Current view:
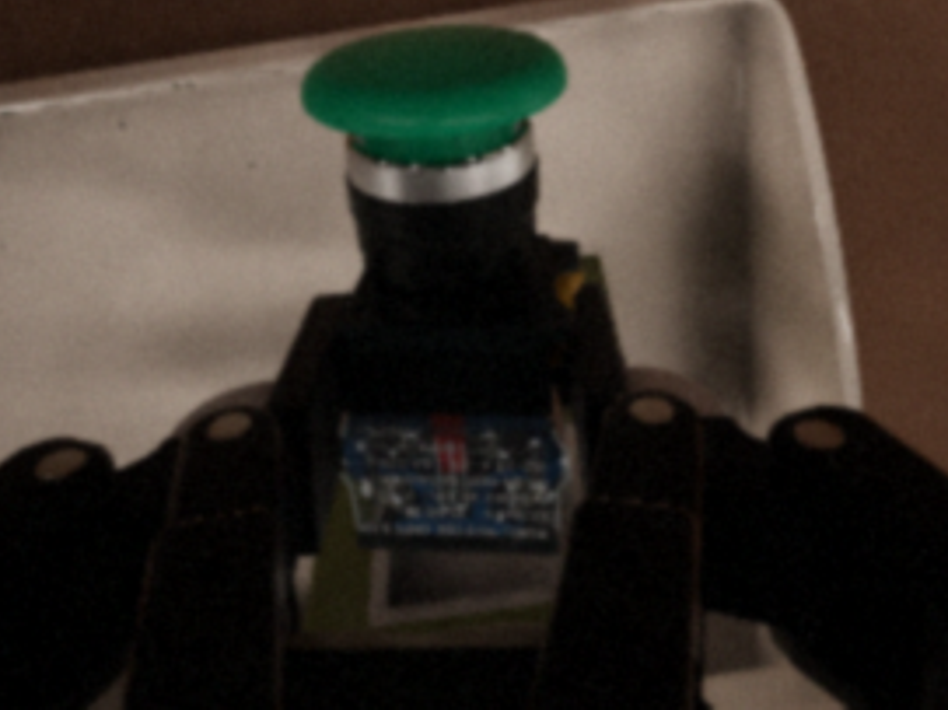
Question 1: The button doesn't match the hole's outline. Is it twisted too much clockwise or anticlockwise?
clockwise
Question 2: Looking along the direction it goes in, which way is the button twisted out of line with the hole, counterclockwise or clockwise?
It's twisted 7° clockwise out of line.
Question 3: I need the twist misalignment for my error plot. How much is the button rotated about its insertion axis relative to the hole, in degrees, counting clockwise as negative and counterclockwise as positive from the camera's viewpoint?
-7°
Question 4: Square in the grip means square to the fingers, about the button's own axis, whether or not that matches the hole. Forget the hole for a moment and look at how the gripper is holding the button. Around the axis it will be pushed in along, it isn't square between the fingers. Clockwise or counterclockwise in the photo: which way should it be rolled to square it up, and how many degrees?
counterclockwise, 6 degrees
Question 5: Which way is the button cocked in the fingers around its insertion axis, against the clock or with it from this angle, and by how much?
With the clock, 6°
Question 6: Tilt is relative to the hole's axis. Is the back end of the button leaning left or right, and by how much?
Right, 7°
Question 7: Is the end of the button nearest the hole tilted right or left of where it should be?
left
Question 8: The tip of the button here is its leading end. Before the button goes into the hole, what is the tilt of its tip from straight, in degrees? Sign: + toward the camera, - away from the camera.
+8°
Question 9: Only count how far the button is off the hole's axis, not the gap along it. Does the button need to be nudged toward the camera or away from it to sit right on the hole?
Away from it
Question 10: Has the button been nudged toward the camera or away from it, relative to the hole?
Toward it
